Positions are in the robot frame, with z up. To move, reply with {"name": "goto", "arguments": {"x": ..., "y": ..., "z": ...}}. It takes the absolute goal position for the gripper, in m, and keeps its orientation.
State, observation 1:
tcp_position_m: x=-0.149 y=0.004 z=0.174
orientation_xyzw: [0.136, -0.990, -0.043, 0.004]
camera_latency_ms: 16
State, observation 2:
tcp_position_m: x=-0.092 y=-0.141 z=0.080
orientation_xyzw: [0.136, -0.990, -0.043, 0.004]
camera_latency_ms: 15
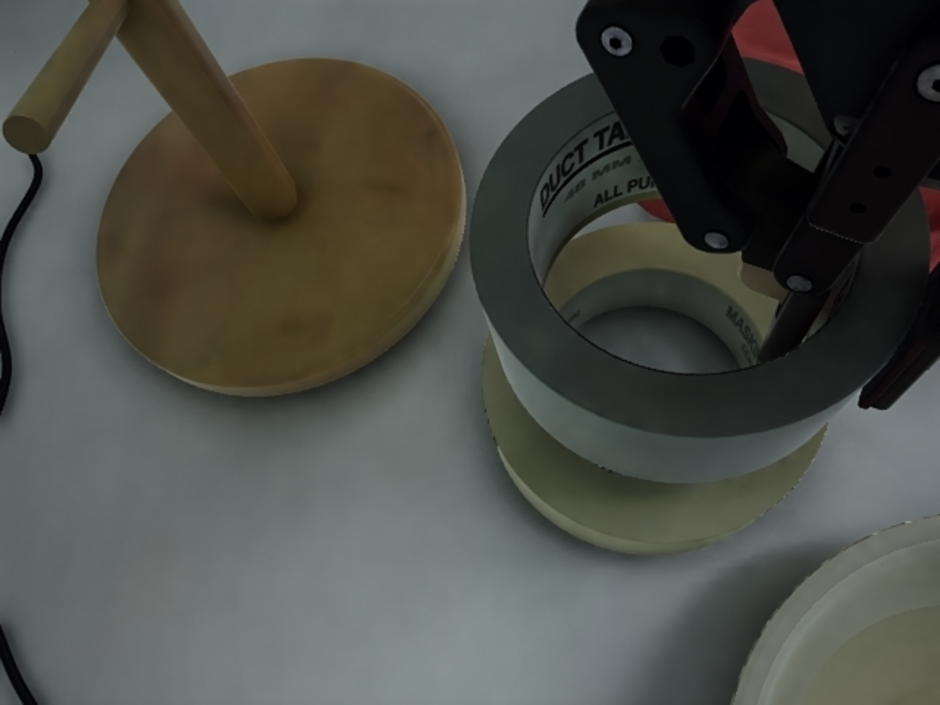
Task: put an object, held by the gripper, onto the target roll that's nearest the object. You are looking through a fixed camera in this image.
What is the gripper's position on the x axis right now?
-0.092

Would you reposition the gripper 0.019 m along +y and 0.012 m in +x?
{"name": "goto", "arguments": {"x": -0.080, "y": -0.122, "z": 0.080}}
